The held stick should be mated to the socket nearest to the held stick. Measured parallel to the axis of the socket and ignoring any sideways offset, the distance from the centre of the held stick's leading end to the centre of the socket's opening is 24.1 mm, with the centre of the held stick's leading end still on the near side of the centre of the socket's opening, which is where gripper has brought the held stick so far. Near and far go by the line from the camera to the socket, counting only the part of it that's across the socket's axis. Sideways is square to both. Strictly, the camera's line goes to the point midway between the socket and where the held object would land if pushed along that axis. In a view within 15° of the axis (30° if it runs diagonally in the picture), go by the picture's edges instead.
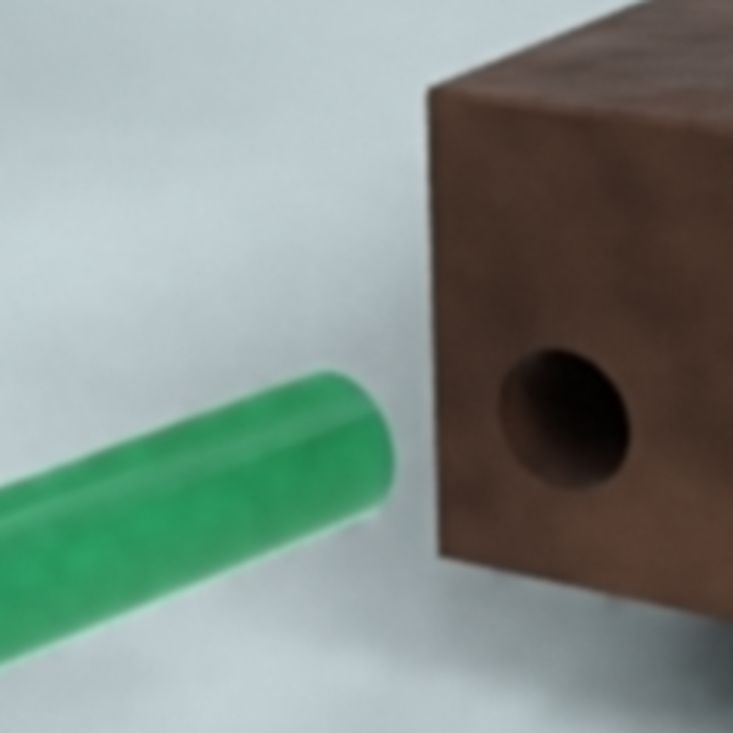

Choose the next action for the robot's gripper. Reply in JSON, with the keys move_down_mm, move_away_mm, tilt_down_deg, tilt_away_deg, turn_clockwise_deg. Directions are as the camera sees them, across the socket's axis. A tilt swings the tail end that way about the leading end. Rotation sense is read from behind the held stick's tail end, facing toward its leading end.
{"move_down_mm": 4.9, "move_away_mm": 4.3, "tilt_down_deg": 6, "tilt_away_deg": -7, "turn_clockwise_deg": 0}
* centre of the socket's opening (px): [563, 420]
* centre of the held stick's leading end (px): [337, 444]
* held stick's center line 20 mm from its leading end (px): [43, 560]
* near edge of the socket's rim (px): [618, 389]
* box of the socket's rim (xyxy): [498, 348, 630, 490]
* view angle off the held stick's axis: 46.7°
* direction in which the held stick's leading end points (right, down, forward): [0.68, -0.23, 0.70]
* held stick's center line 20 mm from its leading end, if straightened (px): [93, 579]
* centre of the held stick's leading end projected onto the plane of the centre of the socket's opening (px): [573, 314]
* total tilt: 8.9°
